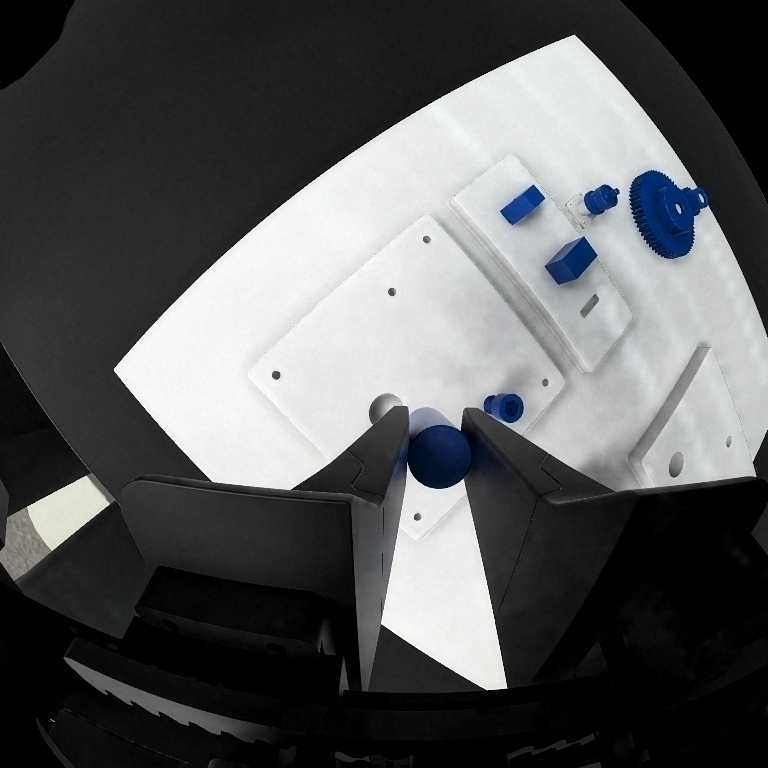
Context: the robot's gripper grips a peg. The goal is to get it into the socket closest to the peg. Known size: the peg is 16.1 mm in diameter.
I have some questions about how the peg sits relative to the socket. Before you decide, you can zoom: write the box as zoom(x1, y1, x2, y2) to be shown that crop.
zoom(300, 330, 520, 550)
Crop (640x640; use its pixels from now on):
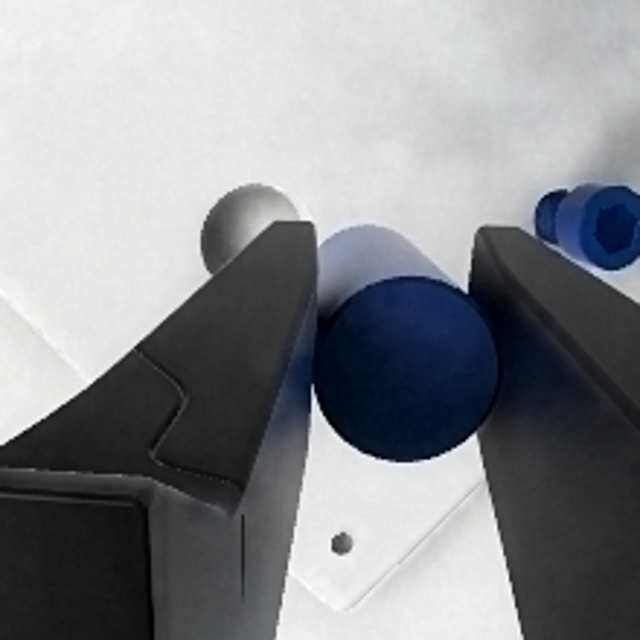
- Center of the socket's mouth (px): [258, 241]
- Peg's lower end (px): [366, 288]
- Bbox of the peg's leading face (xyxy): [302, 224, 429, 350]
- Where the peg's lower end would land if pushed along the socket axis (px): [308, 257]
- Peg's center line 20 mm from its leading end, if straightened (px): [418, 315]
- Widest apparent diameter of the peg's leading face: 128 px
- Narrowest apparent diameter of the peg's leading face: 125 px
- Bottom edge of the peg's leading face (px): [365, 351]

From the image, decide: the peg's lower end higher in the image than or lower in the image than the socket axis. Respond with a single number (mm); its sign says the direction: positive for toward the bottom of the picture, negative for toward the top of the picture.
+2.6
